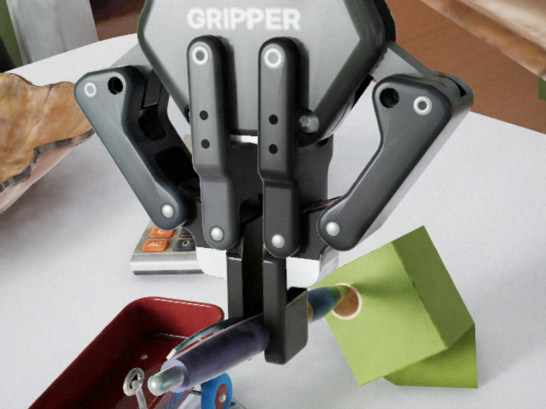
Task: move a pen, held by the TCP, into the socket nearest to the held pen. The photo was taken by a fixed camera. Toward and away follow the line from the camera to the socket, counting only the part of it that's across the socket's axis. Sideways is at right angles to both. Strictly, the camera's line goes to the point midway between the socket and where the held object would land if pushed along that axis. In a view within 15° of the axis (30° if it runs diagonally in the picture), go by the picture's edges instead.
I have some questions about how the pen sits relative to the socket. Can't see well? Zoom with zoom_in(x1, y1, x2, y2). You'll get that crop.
zoom_in(290, 250, 390, 350)
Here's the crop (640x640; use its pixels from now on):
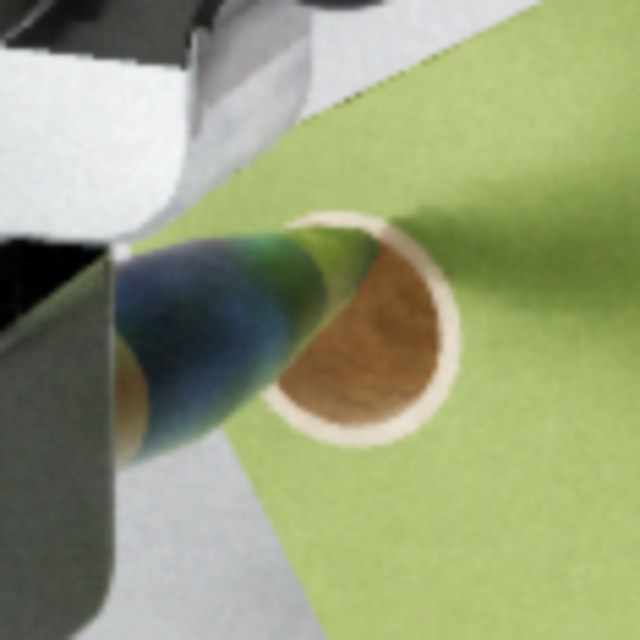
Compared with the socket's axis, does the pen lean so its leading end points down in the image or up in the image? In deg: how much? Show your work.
Leading end at x=361, y=246
30 mm back along its center line: x=169, y=344
If it were straight, that would be at x=170, y=352
The difference has a component of 8.2 px up in the image
At about 17.13 px/mm, that's 8.2 / 17.13 = 0.5 mm
Its rear end leans asin(0.5 / 30) = 1° that way, so its leading end points down in the image
Answer: 1° down
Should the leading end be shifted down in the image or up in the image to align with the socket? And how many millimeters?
4.0 mm down
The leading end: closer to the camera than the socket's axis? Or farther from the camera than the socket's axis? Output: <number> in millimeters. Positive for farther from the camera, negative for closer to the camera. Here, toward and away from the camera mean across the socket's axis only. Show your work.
Leading end at x=361, y=246, socket at x=347, y=329
Gap along the axis ≈ 2.1 mm
Pushed straight in, it lands at x=374, y=239
Its miss has a component of 68.7 px closer to the camera
Scale that way ≈ 14.31 px/mm
Offset = 68.7 / 14.31 = 4.8 mm
Answer: -4.8
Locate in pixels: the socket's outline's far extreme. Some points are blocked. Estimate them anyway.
x=268, y=373
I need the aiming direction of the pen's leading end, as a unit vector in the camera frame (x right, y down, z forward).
[0.44, -0.12, 0.89]
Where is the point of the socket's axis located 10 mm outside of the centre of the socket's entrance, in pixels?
x=286, y=364
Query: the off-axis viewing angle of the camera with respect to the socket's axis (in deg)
26
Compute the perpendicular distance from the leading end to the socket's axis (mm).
6.3
